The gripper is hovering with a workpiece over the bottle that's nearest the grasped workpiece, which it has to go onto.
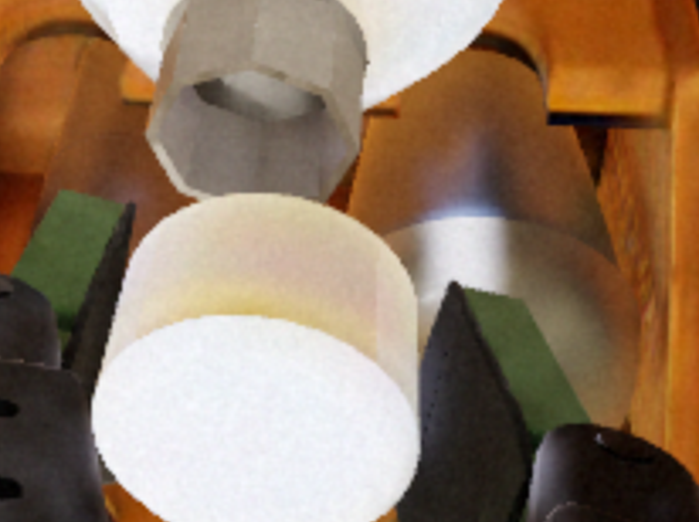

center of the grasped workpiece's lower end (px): (268, 308)
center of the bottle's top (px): (251, 142)
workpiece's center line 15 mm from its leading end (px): (256, 411)
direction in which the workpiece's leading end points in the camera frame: [0.14, -0.49, 0.86]

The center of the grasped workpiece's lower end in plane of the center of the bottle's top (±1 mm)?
no
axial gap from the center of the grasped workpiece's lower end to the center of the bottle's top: 25.9 mm
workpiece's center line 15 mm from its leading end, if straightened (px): (256, 422)
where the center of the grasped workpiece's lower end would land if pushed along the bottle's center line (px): (285, 148)

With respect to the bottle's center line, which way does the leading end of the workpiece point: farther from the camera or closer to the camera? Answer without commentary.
farther

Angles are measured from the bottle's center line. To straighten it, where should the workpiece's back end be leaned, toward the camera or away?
It should be leaned away from the camera.

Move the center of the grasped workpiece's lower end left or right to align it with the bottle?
left
